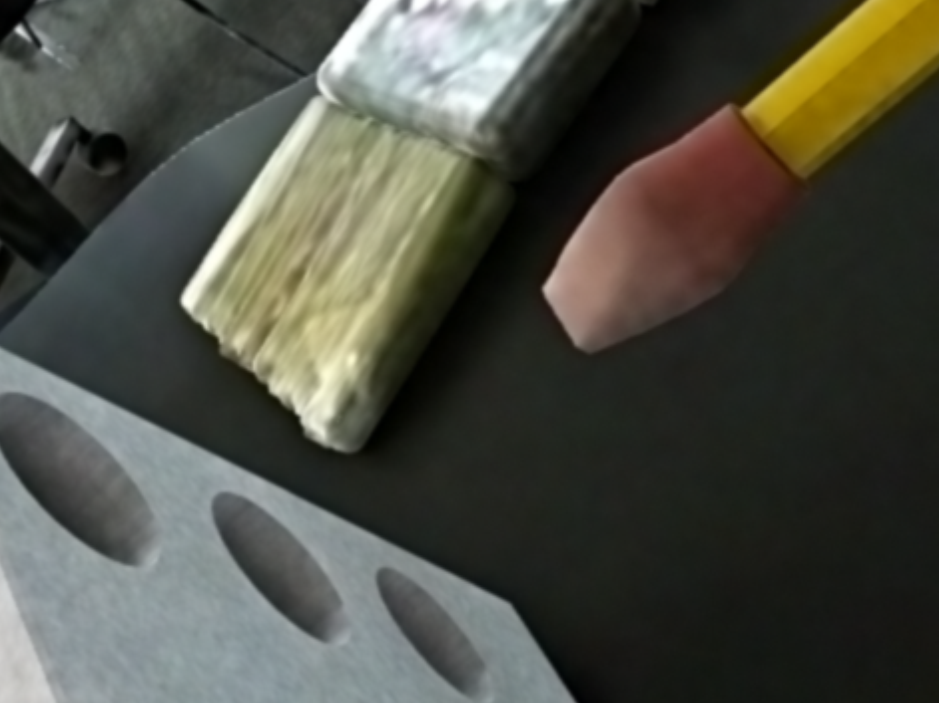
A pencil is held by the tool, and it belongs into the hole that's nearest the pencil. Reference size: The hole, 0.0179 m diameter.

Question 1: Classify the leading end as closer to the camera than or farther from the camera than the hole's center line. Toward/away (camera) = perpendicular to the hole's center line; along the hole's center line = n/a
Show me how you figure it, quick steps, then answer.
Leading end at [563, 323], hole at [282, 567]
Gap along the axis ≈ 32.8 mm
Pushed straight in, it lands at [289, 564]
Its miss has a component of 7.3 px farther from the camera
Scale that way ≈ 3.49 px/mm
Offset = 7.3 / 3.49 = 2.1 mm
Final answer: Farther
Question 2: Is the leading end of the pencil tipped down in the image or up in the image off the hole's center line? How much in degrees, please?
Up, 1°
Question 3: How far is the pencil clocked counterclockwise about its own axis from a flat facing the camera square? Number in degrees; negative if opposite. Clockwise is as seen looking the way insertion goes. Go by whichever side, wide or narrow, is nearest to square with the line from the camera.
-34
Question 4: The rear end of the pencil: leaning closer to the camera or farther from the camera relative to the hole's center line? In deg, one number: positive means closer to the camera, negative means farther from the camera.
+9
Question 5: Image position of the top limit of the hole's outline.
[217, 493]
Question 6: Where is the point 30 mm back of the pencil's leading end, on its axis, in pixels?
[863, 66]
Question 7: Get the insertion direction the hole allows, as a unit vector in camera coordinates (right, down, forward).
[-0.69, 0.65, 0.33]
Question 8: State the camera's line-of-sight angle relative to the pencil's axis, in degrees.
76°
